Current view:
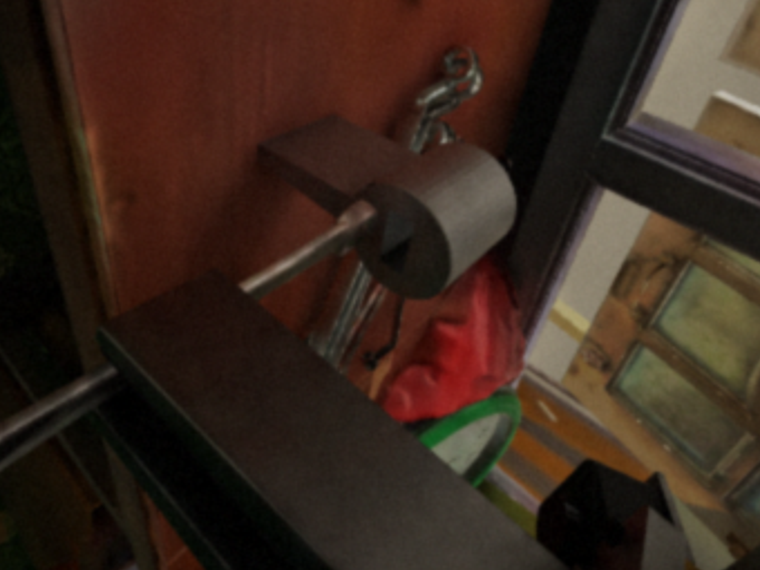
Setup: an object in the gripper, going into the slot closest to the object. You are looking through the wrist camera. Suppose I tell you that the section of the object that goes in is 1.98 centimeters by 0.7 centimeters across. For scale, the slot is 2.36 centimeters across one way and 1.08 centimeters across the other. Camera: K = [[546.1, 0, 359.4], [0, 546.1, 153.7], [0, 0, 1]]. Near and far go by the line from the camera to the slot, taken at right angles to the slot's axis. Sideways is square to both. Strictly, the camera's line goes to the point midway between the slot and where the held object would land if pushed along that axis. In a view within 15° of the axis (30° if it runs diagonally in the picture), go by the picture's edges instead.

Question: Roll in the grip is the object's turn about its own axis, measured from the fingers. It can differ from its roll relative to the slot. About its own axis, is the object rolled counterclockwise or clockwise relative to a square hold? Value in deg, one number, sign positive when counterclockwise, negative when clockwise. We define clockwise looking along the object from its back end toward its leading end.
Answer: -5
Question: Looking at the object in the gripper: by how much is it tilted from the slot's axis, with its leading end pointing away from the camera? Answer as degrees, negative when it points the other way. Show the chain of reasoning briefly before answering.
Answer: If it were straight, the object would be seen about 49° from end-on
It's seen about 36° from end-on
Its back end leans 49 - 36 = 13° towards the camera, so its leading end points away from the camera
Final answer: 13
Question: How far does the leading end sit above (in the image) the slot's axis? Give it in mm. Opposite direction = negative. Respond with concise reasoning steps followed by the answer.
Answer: Leading end at (366, 219), slot at (395, 242)
Gap along the axis ≈ 6.3 mm
Pushed straight in, it lands at (377, 212)
Its miss has a component of 35.5 px up in the image
Scale that way ≈ 2.87 px/mm
Offset = 35.5 / 2.87 = 12.4 mm
Final answer: 12.4
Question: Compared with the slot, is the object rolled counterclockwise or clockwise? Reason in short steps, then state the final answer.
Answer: Across its leading end, its midline runs from (359, 212) to (373, 225)
Matched to the slot, that would run from (358, 214) to (374, 223)
So it's rolled about 16° clockwise
Final answer: clockwise
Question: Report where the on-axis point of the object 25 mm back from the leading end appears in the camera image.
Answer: (325, 244)
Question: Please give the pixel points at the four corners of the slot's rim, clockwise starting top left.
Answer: (389, 208), (414, 224), (402, 275), (378, 259)
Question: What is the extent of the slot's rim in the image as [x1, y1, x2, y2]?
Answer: [378, 208, 414, 275]
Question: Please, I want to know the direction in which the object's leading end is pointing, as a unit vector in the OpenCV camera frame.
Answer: [0.51, -0.21, 0.83]
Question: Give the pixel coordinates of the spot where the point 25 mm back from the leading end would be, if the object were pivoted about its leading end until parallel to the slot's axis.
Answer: (315, 251)
